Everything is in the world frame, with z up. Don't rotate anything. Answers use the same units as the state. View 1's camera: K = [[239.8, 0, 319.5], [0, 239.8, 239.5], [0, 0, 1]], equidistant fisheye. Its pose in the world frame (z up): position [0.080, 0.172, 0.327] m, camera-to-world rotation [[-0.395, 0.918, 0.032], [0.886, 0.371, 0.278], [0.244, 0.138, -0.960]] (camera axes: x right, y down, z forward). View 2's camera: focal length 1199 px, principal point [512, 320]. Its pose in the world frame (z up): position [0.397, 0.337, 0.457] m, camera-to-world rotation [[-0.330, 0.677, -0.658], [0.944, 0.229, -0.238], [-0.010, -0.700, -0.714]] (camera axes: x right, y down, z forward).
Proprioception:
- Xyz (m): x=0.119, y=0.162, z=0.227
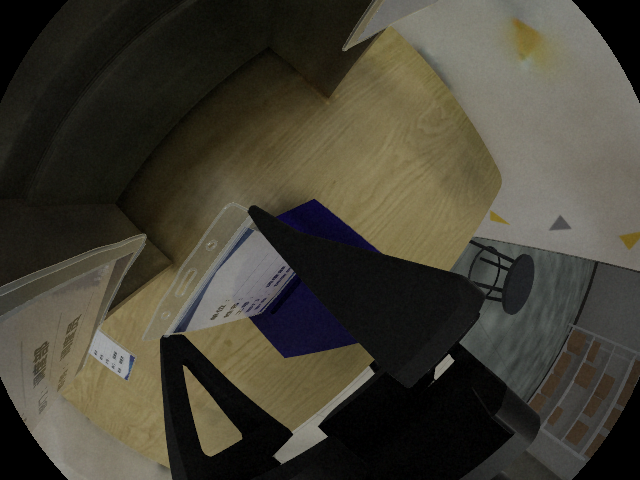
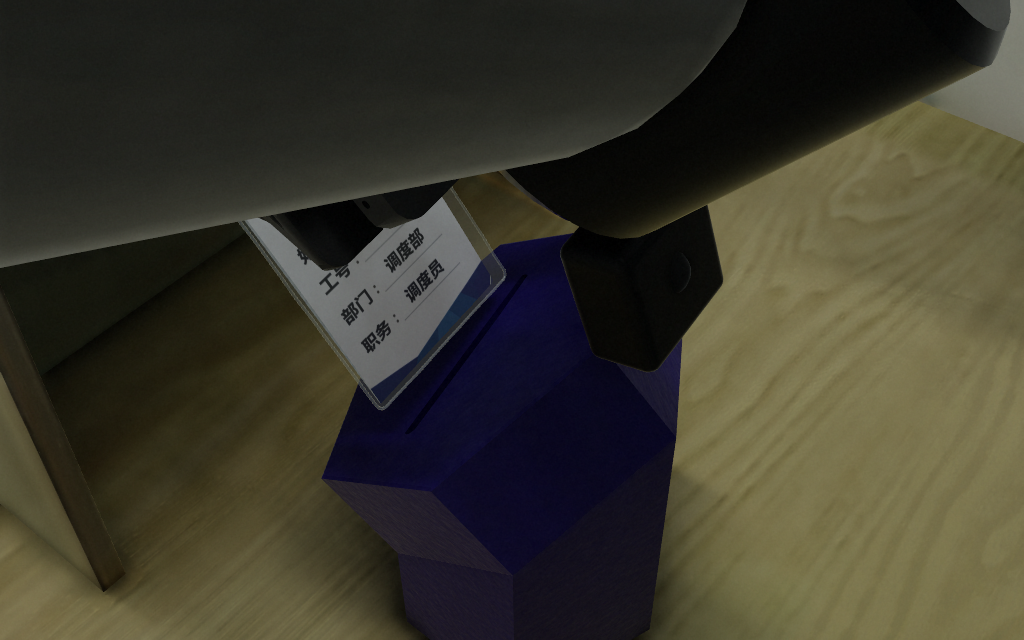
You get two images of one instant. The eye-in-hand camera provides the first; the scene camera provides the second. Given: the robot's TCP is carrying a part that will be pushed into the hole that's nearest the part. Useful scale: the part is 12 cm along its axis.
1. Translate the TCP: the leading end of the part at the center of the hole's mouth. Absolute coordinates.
x=0.118, y=0.170, z=0.224
